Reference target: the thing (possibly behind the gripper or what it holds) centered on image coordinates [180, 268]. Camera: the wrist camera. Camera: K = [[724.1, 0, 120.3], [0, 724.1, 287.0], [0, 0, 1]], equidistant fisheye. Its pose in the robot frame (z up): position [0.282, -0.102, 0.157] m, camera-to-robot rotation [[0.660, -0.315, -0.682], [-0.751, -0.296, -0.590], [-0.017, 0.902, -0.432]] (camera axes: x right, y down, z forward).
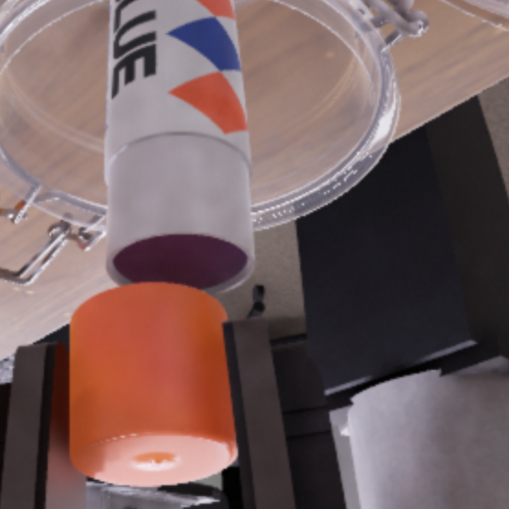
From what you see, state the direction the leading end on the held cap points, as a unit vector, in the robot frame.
[-0.13, -0.06, -0.99]
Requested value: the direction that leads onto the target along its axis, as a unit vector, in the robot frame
[0.00, 0.00, -1.00]
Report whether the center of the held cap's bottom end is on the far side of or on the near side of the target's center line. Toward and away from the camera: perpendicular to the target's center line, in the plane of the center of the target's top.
far side
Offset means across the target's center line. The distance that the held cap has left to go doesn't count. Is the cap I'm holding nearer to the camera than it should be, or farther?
It's farther than it should be.
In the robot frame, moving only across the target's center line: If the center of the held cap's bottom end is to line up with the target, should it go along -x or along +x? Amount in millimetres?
+x, 9 mm
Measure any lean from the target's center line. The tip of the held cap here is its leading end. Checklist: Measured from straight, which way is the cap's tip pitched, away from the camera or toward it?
The tip is pitched 8° away from the camera.
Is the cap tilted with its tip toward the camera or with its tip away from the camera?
It's tilted 8° with its tip away from the camera.
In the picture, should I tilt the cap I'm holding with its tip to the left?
No
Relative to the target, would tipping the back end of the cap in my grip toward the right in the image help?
No
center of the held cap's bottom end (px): (148, 325)
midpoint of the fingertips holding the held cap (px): (150, 395)
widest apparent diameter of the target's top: 150 px
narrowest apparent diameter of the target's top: 68 px
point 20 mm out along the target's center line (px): (182, 383)
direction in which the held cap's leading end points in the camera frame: [-0.03, -0.83, 0.55]
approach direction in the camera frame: [0.02, -0.90, 0.43]
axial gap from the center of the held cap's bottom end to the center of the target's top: 7 mm
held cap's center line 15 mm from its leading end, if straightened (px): (148, 409)
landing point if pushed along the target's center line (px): (148, 288)
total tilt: 8°
